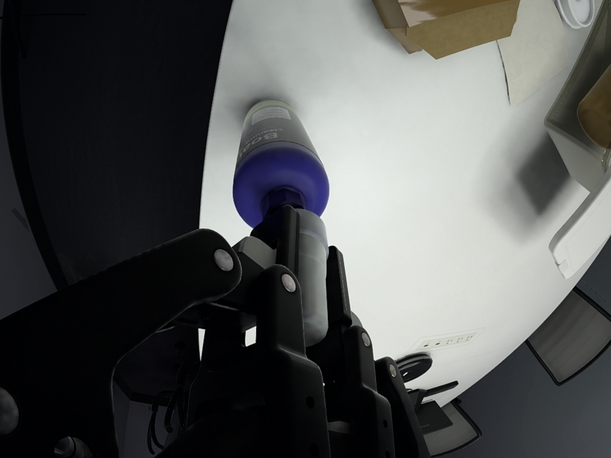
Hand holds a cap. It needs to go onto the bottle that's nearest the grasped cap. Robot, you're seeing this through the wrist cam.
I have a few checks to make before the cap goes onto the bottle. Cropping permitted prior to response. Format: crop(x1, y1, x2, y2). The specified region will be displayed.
crop(230, 170, 350, 290)
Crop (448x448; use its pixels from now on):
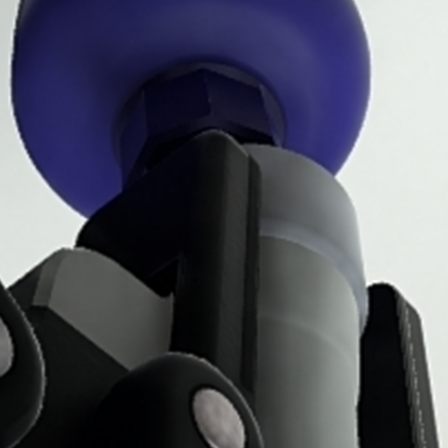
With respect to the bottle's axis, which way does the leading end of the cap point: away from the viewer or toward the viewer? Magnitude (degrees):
Away, 1°
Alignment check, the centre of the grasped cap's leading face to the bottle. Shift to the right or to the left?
Left
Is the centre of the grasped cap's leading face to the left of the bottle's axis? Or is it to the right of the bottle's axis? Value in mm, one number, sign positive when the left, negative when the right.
-4
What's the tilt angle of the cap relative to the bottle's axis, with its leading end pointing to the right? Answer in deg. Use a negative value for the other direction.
7
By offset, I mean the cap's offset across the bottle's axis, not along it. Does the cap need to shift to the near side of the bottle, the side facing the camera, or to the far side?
near
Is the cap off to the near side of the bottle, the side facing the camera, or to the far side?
far
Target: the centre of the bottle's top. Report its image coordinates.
x=208, y=187
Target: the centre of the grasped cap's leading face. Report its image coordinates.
x=250, y=233
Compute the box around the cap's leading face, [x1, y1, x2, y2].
[143, 141, 358, 314]
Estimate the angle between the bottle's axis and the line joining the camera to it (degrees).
35°
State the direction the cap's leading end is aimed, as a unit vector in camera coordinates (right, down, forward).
[-0.02, -0.59, 0.80]
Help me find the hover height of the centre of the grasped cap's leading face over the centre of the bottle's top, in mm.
4 mm
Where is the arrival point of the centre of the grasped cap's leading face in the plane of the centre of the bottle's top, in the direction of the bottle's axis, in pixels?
x=246, y=213
